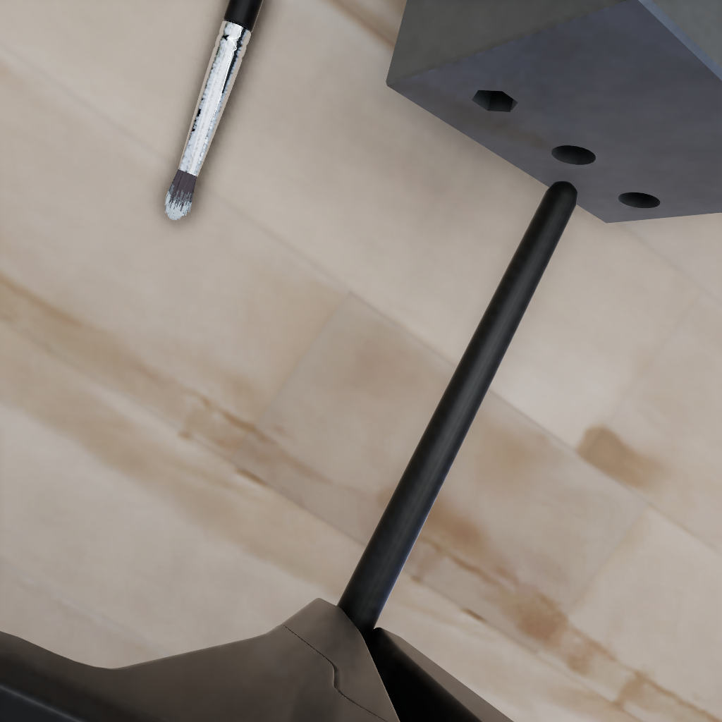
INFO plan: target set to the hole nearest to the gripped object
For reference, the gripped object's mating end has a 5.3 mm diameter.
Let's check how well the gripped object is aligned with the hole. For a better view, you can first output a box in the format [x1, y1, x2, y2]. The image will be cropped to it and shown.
[370, 70, 710, 410]
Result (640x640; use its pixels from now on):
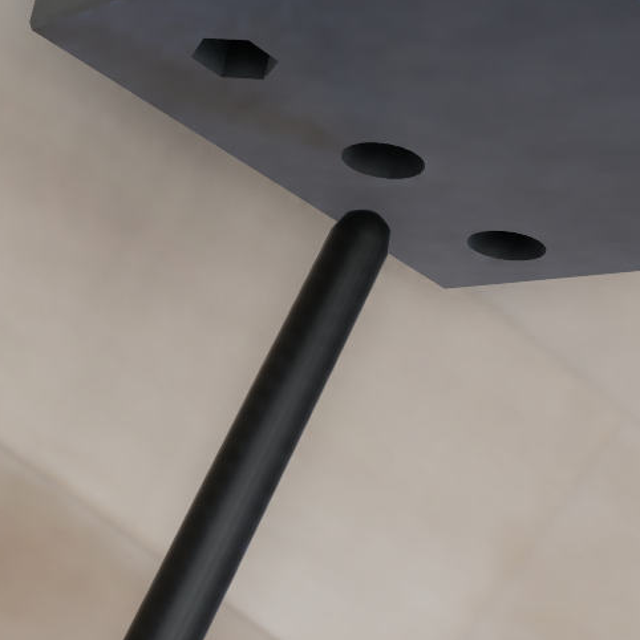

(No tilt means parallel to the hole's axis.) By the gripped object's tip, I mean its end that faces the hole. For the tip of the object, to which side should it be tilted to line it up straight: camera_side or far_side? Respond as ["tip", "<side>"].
["tip", "camera_side"]

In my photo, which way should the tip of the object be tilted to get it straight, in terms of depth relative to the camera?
Toward the camera

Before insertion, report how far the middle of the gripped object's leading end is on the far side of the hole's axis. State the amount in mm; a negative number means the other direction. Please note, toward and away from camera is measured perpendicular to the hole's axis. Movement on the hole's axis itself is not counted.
0

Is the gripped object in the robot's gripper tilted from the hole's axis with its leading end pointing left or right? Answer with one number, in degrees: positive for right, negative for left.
12

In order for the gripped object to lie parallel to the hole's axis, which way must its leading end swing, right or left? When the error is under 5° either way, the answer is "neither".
left
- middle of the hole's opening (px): x=382, y=161
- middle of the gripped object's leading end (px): x=371, y=215
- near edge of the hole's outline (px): x=386, y=143
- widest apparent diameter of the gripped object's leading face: 56 px
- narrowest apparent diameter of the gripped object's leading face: 23 px
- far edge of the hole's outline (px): x=378, y=177
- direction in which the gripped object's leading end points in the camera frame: [0.45, -0.89, 0.10]
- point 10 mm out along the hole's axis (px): x=355, y=280
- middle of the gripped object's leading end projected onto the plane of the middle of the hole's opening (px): x=384, y=160
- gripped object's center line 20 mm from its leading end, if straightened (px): x=315, y=458
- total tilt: 13°
